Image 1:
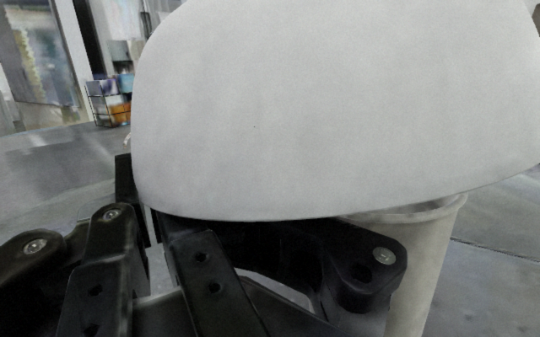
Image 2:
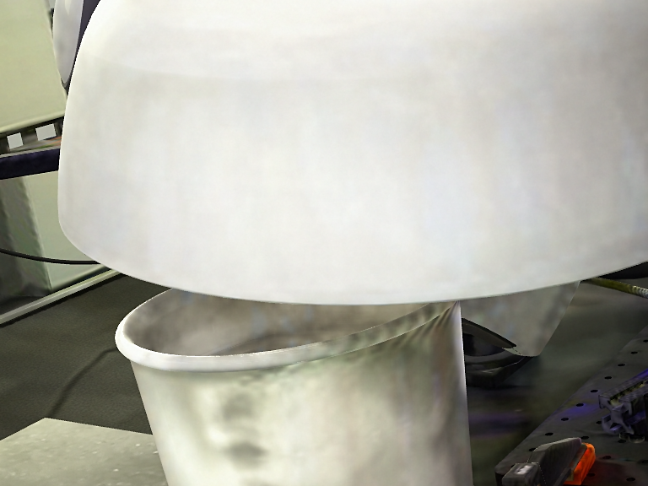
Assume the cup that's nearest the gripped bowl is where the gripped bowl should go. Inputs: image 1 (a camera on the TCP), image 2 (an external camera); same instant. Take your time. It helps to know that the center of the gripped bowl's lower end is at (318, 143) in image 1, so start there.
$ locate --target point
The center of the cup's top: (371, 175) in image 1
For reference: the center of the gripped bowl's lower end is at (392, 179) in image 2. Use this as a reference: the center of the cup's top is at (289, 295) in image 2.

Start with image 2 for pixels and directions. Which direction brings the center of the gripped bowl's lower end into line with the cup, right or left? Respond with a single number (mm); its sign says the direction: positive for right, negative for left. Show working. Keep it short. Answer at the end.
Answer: Bottom at (392, 179), cup at (289, 295)
Gap along the axis ≈ 23.7 mm
Pushed straight on, it lands at (406, 266)
Its miss has a component of 120.2 px right
Scale that way ≈ 3.82 px/mm
Offset = 120.2 / 3.82 = 31.5 mm
So: -31.5

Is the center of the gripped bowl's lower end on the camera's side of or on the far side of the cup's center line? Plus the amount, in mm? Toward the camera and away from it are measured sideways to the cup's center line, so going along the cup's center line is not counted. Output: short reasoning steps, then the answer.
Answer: Image 2: bottom at (392, 179), cup at (289, 295)
Image 1: bottom at (318, 143), cup at (371, 175)
Let g be the gap along the axis, d the offset away from image 2's camera, and s the offset to the right in image 2
s ≈ 31.5 mm
In image 2 it looks 24.8 mm out along the axis: 0.96 g + 0.27 d - 0.01 s = 24.8
In image 1 it looks 14.3 mm out along the axis: 0.93 g - 0.35 d - 0.14 s = 14.3
Solving: g = 23.6 mm, d = 9.2 mm
So: far side, 9.2 mm

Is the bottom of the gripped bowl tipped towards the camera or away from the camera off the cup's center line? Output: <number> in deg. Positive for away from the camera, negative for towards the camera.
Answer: 6

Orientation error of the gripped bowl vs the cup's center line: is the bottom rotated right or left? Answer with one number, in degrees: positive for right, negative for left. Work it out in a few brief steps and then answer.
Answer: Bottom at (392, 179)
30 mm back along its center line: (387, 65)
If it were straight, that would be at (374, 65)
The difference has a component of 12.3 px right
At about 3.94 px/mm, that's 12.3 / 3.94 = 3.1 mm
Its upper end leans asin(3.1 / 30) = 6° that way, so its bottom points left
So: -6
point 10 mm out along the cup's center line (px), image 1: (372, 158)
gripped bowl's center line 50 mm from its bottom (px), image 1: (304, 37)
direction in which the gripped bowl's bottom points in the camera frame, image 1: [0.18, 0.95, 0.25]
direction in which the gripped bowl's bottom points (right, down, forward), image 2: [0.06, 0.94, 0.34]
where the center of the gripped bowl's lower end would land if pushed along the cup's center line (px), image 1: (319, 186)

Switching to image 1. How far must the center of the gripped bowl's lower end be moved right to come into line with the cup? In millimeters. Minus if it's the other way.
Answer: 27.3

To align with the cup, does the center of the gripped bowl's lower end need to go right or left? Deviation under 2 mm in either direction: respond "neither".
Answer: right
